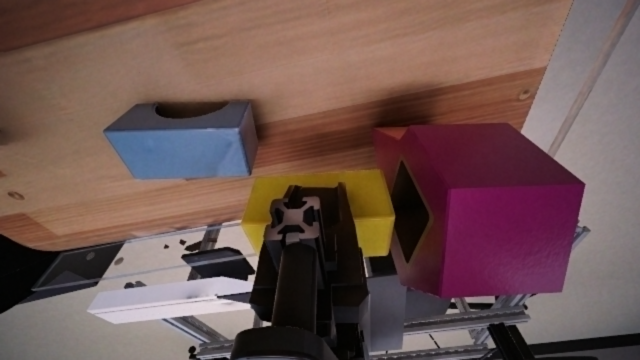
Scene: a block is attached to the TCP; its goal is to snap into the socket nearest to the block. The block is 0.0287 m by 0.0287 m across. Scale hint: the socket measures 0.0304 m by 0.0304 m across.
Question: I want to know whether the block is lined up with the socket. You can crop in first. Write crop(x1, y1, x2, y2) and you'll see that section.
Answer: crop(230, 80, 480, 330)
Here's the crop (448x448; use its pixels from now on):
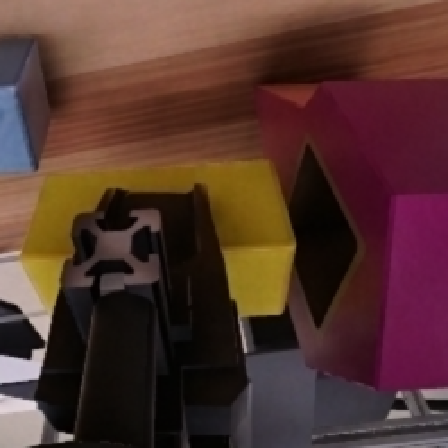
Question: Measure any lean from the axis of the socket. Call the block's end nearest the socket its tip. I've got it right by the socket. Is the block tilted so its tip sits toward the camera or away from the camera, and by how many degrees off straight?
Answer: Tip toward the camera, 6°
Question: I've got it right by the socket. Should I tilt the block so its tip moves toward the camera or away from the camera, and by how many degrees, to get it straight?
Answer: Tip away from the camera, 6°
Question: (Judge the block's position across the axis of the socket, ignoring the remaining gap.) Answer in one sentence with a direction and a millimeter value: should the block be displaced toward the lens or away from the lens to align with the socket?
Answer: It should be displaced 12.4 mm toward the lens.
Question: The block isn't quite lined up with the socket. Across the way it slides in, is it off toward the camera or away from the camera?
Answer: away
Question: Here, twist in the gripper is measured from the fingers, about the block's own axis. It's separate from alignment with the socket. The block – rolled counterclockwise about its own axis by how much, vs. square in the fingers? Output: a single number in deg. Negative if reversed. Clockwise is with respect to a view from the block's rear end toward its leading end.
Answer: -2
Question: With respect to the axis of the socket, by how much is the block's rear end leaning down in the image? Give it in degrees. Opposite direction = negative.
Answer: 1
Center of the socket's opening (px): [312, 235]
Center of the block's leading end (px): [279, 236]
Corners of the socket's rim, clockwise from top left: [307, 140], [359, 245], [317, 332], [282, 228]
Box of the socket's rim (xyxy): [282, 140, 359, 332]
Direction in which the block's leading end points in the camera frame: [1.00, -0.06, -0.08]
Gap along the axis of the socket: 3.7 mm
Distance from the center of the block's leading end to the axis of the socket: 12.4 mm
